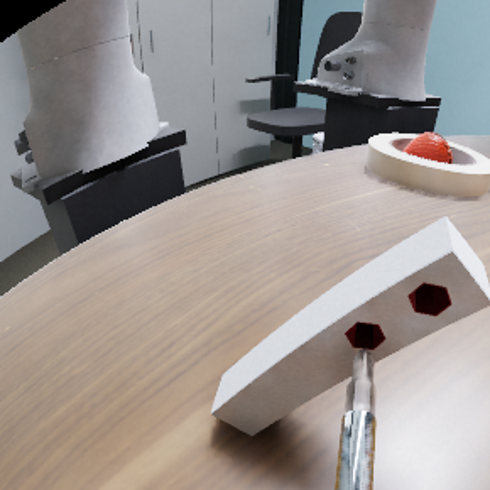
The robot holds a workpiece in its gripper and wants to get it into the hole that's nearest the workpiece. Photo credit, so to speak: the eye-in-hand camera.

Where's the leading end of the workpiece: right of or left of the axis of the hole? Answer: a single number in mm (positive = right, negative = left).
0.2

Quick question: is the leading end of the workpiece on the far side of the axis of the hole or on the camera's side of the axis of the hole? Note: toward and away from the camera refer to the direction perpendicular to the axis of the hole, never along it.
Far side
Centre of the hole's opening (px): (365, 336)
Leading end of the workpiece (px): (364, 350)
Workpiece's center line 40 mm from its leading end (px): (355, 475)
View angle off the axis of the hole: 42°
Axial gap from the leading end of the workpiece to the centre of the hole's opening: 3.7 mm
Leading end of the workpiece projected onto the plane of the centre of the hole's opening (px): (365, 341)
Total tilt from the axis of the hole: 0°
